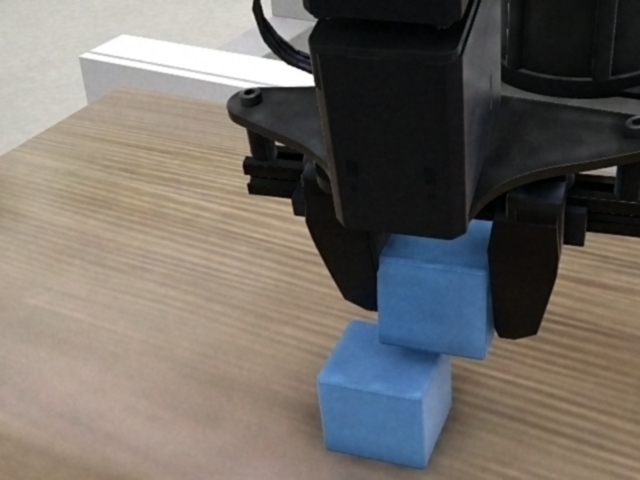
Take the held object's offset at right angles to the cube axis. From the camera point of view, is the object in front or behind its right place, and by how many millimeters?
Behind, 8 mm
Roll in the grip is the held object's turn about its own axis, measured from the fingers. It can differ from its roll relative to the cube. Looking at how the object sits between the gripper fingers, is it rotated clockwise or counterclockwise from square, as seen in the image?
Clockwise
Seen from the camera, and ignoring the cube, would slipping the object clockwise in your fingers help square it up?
No
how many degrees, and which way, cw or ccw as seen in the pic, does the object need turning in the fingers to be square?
3° ccw
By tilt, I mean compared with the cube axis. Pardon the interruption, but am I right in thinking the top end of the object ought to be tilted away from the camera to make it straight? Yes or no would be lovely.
No
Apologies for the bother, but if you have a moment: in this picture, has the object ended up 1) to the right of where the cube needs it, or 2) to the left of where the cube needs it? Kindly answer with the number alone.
1
